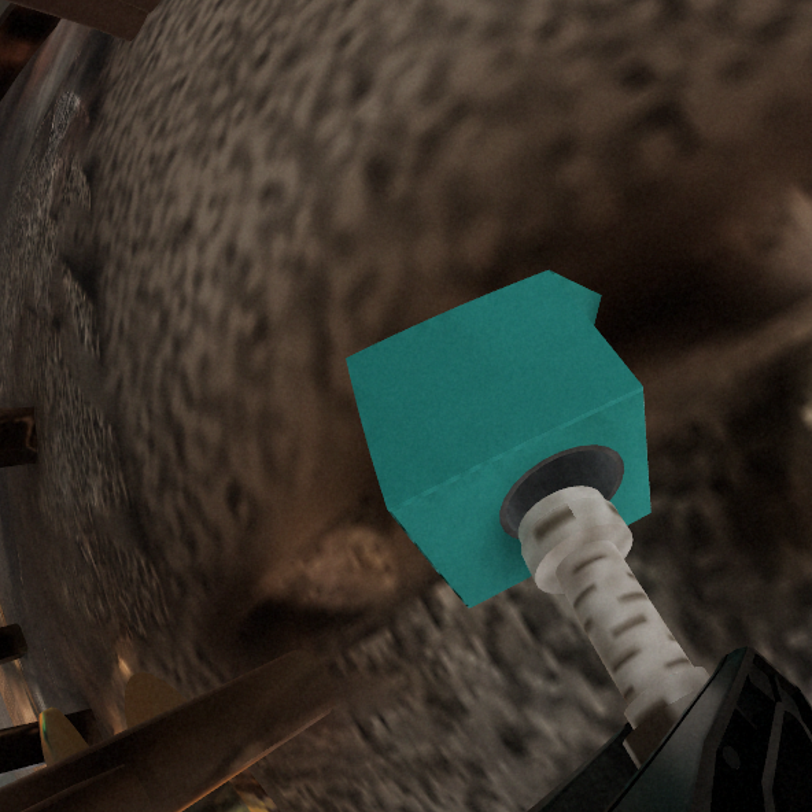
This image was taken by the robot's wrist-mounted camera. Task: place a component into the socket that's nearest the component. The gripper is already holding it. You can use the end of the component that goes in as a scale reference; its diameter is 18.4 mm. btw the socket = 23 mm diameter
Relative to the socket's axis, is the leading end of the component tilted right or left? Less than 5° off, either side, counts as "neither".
neither

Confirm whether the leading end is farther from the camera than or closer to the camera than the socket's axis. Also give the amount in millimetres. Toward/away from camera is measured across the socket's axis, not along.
1.2 mm closer

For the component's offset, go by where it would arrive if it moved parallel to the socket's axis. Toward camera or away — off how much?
1.2 mm toward the camera.

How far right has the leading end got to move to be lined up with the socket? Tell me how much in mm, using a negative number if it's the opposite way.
+2.5

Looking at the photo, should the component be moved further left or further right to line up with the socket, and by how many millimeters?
Further right, 2.5 mm

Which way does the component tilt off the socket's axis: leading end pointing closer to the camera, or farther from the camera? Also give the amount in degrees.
3° farther

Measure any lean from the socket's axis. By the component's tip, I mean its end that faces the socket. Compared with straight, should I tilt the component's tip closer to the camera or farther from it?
Closer to the camera.

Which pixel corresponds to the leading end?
(560, 517)

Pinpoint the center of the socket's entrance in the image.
(563, 496)

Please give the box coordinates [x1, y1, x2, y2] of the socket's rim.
[506, 450, 618, 536]

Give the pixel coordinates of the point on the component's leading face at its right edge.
(601, 494)

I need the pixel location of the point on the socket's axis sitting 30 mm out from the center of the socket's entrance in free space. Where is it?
(647, 629)

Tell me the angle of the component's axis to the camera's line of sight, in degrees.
57

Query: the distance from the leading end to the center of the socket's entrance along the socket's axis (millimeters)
4.4

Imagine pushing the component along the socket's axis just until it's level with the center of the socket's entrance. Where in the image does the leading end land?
(550, 499)

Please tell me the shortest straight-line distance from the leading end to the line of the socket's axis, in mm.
2.8
